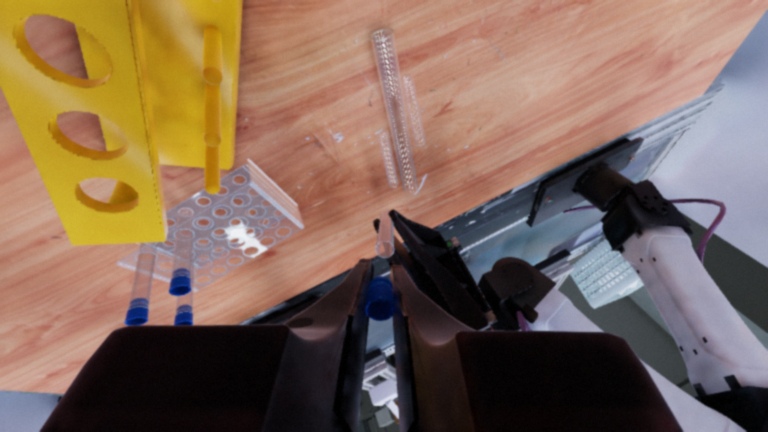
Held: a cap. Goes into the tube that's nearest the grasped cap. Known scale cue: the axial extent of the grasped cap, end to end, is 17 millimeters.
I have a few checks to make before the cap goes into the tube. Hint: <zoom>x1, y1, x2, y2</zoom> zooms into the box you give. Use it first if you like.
<zoom>320, 220, 430, 330</zoom>
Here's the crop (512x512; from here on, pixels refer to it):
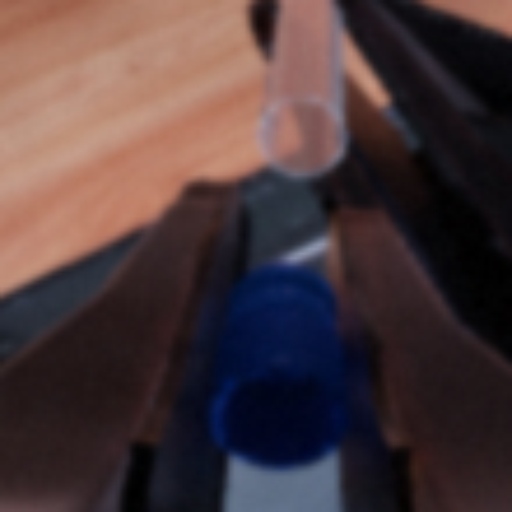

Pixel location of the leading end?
[283, 295]

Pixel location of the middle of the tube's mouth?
[301, 136]

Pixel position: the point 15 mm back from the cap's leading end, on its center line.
[279, 406]

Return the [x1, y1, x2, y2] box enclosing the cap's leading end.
[230, 254, 336, 336]

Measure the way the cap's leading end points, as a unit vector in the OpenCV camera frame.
[0.02, -0.46, 0.89]

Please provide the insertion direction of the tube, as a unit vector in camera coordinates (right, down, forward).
[0.03, -0.30, 0.95]

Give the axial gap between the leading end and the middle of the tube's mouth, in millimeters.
46.9 mm

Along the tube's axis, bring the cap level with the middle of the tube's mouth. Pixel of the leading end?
[296, 114]

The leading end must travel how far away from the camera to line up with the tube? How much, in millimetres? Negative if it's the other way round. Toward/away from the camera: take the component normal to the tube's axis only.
3.2

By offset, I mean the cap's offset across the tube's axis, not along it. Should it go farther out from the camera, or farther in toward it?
Farther out from the camera, 3.2 mm.

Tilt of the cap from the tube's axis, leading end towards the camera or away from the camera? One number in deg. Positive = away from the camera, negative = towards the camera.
-10

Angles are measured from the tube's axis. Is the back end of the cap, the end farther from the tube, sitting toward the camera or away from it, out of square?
Away from it
